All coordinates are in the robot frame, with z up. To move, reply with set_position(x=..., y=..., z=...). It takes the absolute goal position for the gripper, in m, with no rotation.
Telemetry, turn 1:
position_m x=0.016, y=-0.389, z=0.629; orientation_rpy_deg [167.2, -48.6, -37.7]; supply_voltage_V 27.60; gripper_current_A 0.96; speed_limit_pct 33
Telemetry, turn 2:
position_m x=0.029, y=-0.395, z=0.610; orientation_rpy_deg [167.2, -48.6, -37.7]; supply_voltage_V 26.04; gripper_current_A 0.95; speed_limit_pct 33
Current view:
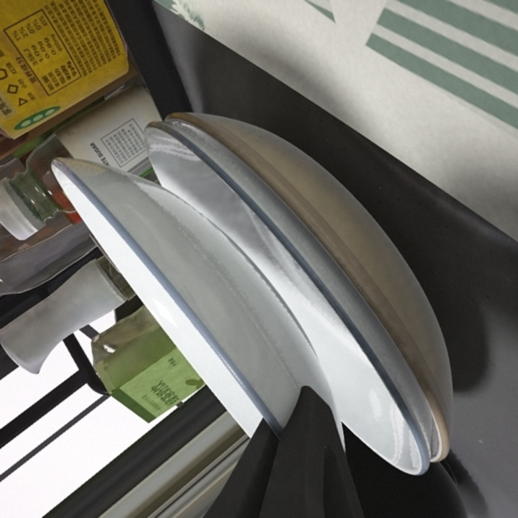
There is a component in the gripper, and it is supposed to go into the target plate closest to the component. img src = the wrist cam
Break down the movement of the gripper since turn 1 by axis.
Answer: x=0.013, y=-0.006, z=-0.019
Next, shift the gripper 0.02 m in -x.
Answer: set_position(x=0.009, y=-0.395, z=0.610)
